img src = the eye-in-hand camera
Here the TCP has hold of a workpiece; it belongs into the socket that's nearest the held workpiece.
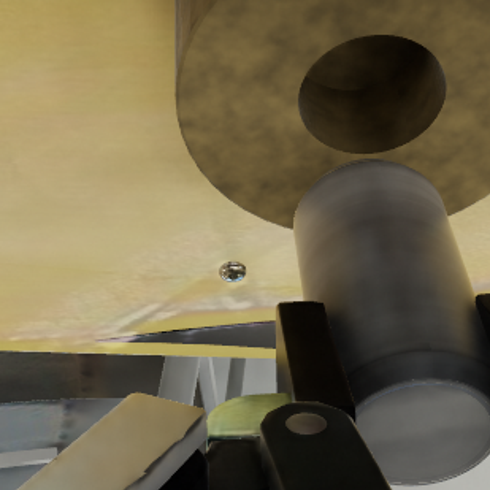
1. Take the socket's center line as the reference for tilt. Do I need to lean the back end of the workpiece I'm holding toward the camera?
No.
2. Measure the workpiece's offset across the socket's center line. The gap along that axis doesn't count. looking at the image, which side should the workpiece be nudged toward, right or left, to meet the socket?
right
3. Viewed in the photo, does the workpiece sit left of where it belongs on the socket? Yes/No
Yes
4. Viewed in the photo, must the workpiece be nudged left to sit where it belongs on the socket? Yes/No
No
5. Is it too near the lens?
No
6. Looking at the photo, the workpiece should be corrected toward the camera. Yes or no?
Yes
